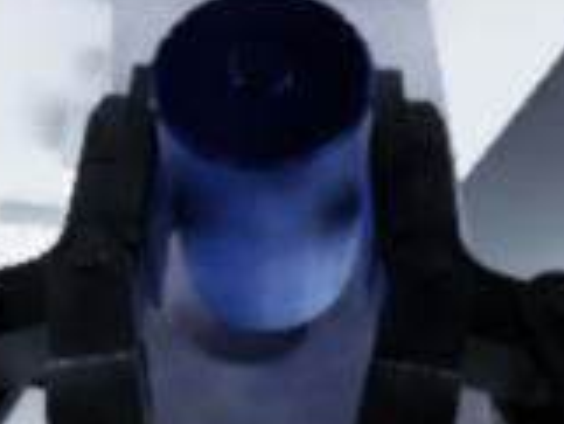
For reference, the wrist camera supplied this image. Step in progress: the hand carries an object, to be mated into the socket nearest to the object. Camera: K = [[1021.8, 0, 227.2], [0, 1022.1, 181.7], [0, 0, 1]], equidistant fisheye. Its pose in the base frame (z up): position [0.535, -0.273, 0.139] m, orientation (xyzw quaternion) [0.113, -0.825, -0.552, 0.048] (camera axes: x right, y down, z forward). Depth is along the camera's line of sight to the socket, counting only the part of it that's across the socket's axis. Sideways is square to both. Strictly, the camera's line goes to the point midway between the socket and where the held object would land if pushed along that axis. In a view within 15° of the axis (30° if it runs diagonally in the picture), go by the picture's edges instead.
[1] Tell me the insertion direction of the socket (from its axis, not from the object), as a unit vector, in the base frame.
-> [-0.14, 0.99, 0.00]
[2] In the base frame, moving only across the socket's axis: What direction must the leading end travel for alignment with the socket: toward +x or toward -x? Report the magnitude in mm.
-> +x, 4.1 mm
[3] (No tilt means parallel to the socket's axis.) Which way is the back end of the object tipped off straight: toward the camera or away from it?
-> The back end is tipped away from the camera.
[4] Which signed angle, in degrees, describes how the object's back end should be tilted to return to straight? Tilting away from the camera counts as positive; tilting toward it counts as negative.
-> -4.0°
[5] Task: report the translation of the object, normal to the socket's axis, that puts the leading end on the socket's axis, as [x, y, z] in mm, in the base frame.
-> [4.1, 0.6, 4.1]
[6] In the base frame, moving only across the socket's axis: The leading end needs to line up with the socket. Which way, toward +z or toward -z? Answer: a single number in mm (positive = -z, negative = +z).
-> -4.1
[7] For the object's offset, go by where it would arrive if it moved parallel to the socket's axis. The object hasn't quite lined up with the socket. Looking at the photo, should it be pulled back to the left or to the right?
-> It should be pulled back to the left.
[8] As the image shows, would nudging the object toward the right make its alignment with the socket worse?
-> Yes
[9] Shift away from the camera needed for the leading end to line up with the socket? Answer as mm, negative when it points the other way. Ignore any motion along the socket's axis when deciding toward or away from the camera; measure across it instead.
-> -5.2
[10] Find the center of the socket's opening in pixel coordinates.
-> (242, 280)
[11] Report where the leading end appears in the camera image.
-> (267, 253)
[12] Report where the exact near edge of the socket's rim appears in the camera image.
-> (211, 357)
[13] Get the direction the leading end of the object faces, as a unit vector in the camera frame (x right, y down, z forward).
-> [0.05, 0.50, 0.87]
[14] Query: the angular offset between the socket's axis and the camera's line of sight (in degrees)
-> 18.1°
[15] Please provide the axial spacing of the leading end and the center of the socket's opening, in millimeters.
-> 5.5 mm
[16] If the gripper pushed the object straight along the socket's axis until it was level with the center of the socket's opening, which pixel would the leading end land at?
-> (264, 262)
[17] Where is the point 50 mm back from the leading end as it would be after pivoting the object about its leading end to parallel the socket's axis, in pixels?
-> (312, 147)
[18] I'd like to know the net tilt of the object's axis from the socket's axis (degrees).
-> 11.0°
